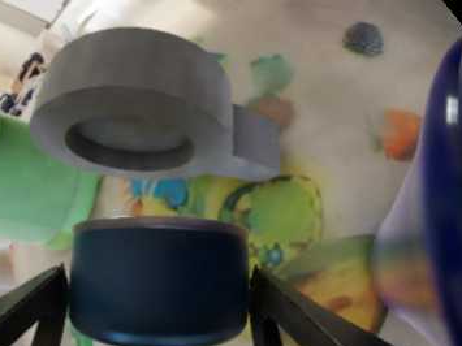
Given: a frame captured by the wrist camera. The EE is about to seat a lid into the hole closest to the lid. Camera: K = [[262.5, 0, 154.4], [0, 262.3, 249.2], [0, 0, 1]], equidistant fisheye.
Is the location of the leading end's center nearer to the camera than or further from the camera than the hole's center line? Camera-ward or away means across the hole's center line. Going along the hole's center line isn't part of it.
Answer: Nearer
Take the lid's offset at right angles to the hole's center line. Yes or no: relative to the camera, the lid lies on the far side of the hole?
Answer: No
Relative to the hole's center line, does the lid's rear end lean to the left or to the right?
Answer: Right
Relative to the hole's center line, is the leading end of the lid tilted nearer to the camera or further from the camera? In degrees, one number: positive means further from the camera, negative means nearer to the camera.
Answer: 0
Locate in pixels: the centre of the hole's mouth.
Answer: (129, 148)
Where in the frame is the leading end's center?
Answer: (161, 230)
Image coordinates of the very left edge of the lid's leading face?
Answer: (74, 227)
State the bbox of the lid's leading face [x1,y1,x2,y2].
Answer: [72, 214, 249, 239]
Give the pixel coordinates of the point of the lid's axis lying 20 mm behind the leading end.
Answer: (159, 280)
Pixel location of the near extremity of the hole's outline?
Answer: (128, 115)
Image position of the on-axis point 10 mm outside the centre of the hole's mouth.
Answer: (127, 164)
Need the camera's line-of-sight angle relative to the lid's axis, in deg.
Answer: 83
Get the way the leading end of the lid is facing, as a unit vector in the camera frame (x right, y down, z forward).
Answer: [0.03, -1.00, 0.05]
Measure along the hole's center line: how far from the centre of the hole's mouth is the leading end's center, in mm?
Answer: 50.5 mm
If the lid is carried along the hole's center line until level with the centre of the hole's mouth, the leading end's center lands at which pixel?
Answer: (170, 121)
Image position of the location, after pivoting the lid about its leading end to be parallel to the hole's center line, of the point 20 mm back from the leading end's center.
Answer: (156, 280)
